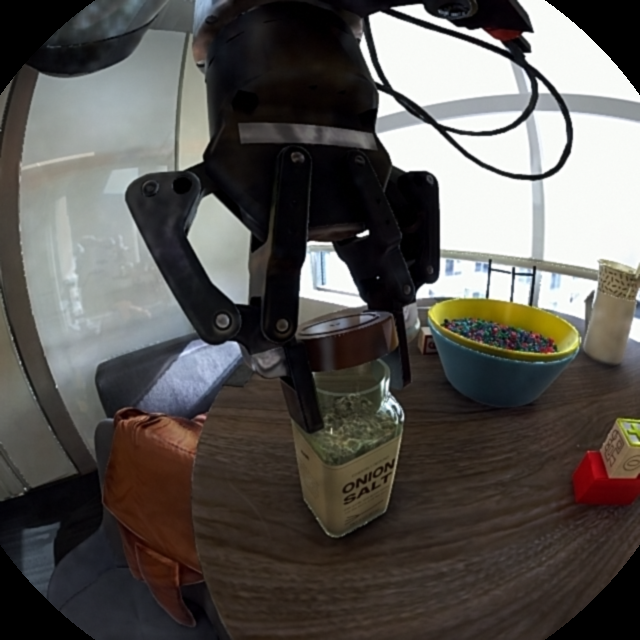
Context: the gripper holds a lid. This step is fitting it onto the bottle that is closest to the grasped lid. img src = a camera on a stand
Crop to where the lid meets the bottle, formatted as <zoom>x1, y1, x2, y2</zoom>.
<zoom>280, 280, 430, 430</zoom>
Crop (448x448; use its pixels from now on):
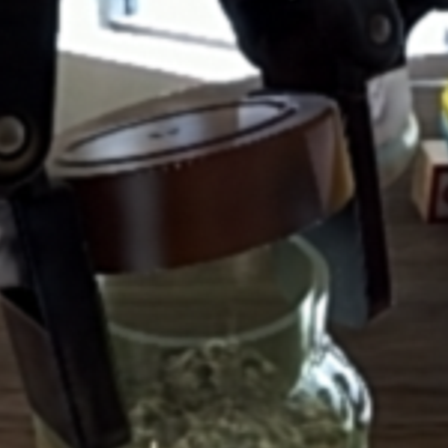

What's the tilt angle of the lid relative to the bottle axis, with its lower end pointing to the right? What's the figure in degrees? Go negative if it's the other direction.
11

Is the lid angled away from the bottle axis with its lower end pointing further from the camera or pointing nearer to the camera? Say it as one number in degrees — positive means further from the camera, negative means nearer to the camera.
-10

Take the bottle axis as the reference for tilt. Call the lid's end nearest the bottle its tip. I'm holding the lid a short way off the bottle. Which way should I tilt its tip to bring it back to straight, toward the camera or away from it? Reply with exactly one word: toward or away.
away
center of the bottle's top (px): [194, 270]
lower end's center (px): [192, 215]
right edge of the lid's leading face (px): [350, 181]
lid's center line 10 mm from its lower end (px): [177, 146]
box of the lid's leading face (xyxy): [34, 168, 353, 275]
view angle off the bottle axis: 61°
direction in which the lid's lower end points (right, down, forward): [0.22, 0.97, 0.12]
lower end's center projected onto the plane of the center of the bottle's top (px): [193, 268]
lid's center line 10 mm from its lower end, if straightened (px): [191, 148]
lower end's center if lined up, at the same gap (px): [194, 217]
